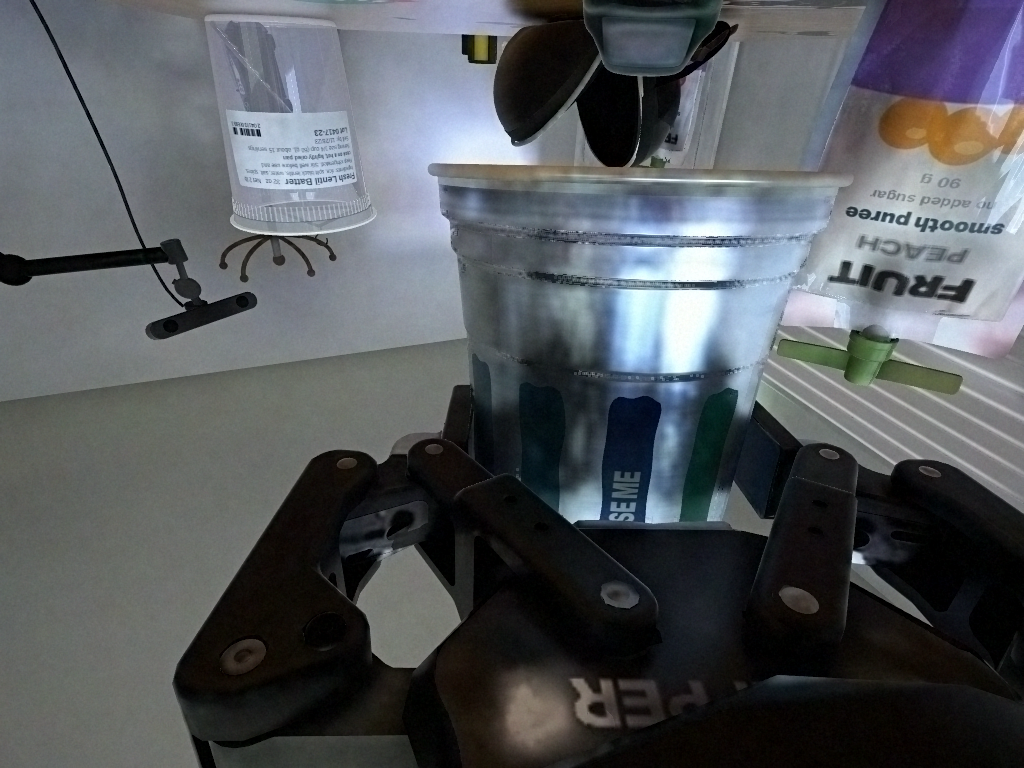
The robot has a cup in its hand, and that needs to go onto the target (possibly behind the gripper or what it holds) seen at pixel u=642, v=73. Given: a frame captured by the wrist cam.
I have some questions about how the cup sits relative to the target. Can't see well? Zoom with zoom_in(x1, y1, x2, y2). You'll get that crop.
zoom_in(380, 0, 940, 560)
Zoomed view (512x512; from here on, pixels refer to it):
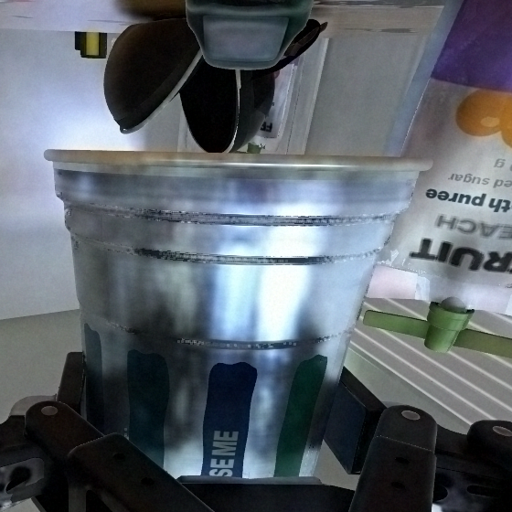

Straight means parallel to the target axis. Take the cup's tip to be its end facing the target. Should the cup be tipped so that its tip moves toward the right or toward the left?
Its tip should move toward the right.

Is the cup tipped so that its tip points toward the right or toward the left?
Its tip points toward the left.

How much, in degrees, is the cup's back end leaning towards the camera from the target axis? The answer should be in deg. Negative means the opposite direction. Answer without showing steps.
9
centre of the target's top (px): (240, 67)
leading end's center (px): (225, 152)
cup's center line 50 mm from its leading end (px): (208, 329)
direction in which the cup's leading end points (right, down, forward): [0.02, -0.92, -0.38]
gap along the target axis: 19.5 mm
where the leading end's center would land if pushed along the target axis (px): (236, 67)
